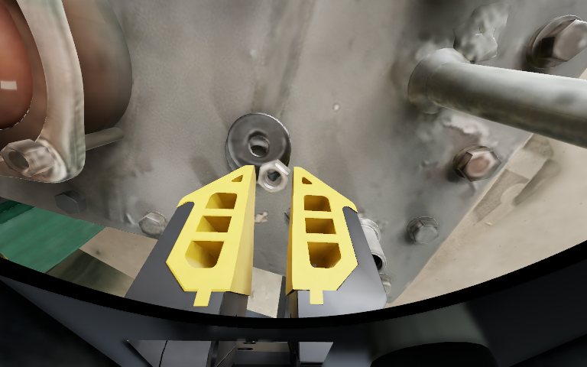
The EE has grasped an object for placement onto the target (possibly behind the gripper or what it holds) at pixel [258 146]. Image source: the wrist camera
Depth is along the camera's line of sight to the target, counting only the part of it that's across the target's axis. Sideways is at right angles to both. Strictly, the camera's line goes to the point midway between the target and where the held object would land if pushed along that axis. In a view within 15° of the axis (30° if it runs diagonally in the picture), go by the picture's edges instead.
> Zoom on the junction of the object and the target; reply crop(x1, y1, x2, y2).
crop(190, 50, 380, 240)
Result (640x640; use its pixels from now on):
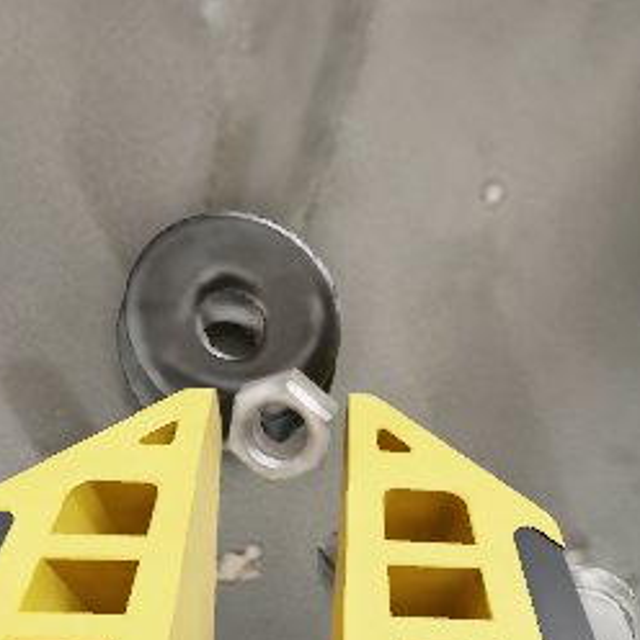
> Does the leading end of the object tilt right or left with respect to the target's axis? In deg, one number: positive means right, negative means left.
3
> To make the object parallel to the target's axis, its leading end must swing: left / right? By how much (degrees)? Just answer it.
left, 3°
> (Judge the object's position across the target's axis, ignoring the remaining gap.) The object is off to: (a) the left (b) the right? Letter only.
b
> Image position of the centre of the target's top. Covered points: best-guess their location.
x=231, y=326
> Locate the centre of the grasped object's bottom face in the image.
x=287, y=419
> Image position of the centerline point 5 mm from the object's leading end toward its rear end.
x=281, y=429
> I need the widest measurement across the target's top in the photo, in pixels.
226 px
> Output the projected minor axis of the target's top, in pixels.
204 px
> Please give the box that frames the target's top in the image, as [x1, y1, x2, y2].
[123, 211, 341, 426]
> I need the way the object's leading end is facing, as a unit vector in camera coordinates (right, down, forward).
[0.09, -0.36, 0.93]
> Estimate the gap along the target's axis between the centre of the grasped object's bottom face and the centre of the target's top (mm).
31.2 mm
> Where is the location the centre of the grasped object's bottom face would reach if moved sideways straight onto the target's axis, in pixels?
x=189, y=383
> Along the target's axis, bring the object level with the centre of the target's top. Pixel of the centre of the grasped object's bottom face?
x=310, y=356
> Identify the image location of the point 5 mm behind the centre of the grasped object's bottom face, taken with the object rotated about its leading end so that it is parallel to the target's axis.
x=282, y=432
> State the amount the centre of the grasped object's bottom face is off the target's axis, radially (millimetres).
16.6 mm
